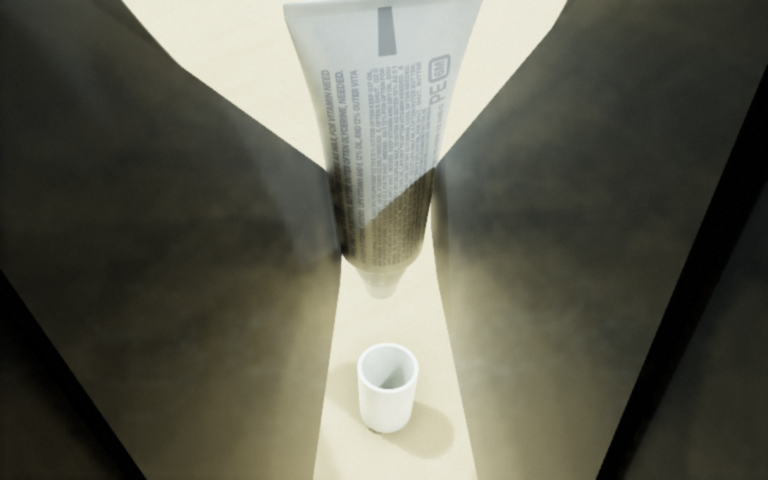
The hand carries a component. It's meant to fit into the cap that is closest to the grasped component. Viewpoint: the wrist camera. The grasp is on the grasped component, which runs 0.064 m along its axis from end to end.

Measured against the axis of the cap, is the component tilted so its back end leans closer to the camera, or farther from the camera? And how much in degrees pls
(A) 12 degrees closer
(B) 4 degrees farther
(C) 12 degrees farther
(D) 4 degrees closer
A
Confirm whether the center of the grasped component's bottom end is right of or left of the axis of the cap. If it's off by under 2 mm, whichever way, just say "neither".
left
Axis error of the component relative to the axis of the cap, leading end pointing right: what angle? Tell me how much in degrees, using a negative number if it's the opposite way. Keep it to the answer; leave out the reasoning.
1
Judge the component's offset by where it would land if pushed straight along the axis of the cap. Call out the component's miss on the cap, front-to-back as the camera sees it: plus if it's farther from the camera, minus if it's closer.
-3.0 mm
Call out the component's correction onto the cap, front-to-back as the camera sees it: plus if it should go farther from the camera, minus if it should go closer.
+3.0 mm
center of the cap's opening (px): [388, 366]
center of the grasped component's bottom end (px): [380, 286]
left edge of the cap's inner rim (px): [361, 365]
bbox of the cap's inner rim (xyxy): [362, 346, 414, 388]
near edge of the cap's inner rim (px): [386, 389]
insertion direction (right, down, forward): [-0.04, 0.76, 0.65]
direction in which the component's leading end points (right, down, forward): [-0.01, 0.61, 0.79]
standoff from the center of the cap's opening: 30.7 mm
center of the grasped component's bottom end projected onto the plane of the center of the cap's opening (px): [376, 376]
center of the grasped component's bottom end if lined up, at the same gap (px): [394, 277]
